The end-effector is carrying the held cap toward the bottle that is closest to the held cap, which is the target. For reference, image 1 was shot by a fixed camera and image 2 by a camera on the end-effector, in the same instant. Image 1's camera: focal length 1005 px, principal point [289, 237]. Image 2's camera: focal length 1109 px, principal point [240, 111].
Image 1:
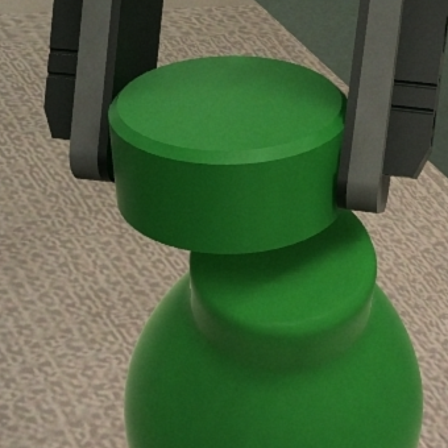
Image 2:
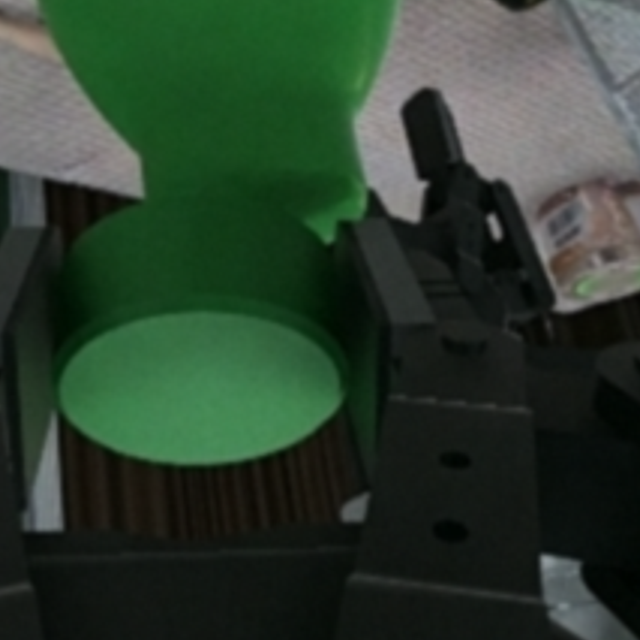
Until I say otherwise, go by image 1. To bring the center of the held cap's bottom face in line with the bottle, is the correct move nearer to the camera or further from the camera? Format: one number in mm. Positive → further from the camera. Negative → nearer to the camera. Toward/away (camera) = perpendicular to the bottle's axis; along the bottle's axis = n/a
-5
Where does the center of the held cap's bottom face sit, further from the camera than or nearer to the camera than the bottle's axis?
Further
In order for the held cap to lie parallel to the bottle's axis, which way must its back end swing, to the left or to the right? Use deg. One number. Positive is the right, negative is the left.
2.3
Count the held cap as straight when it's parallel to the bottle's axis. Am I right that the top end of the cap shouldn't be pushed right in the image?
No
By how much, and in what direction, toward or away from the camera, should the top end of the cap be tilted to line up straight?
17.8° toward the camera
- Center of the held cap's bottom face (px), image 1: [232, 190]
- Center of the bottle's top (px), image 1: [284, 251]
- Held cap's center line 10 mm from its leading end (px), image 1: [231, 139]
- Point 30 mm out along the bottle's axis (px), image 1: [292, 131]
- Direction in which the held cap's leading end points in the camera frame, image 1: [-0.01, 0.84, 0.54]
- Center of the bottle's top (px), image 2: [259, 224]
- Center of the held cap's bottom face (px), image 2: [199, 287]
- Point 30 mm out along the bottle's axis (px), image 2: [290, 423]
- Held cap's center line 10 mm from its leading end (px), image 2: [199, 346]
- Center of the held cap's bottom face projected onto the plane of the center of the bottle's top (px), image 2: [191, 223]
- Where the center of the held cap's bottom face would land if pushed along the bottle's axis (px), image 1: [232, 227]
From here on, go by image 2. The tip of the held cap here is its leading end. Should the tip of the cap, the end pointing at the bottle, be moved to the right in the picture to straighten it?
No
